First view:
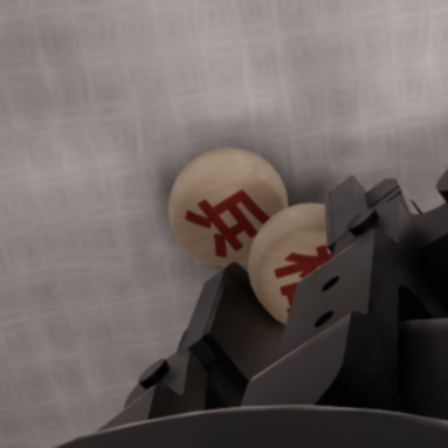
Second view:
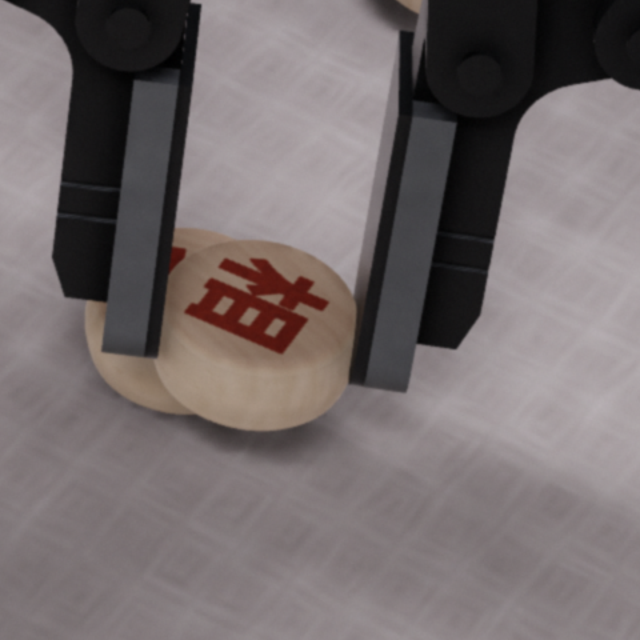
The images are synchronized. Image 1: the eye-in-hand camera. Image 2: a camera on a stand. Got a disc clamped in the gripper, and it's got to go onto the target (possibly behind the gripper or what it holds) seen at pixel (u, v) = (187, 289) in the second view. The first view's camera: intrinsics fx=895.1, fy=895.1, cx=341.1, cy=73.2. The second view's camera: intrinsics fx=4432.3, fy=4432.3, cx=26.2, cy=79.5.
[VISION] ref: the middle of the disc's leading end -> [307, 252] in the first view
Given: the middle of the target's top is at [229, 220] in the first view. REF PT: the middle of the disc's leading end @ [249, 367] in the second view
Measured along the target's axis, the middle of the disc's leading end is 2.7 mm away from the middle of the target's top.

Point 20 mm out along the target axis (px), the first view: [233, 276]
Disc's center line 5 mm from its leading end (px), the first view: [310, 264]
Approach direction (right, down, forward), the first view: [-0.15, -0.37, 0.92]
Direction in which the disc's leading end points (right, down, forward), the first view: [-0.16, -0.30, 0.94]
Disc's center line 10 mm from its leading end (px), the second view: [259, 305]
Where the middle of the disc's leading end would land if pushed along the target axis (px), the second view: [248, 383]
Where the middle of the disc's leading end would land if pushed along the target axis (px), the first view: [305, 244]

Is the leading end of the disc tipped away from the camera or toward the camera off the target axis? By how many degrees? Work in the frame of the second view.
3° toward

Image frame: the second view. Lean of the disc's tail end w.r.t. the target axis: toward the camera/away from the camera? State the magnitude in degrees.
3° away

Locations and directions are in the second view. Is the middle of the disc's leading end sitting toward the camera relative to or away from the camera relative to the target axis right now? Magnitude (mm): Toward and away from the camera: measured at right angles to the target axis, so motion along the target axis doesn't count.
14.9 mm toward

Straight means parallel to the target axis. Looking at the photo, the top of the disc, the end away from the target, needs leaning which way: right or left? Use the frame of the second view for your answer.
left

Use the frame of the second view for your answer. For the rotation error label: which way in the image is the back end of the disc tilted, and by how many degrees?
Right, 3°

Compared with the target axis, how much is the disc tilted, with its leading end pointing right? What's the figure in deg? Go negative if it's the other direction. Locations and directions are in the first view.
-1
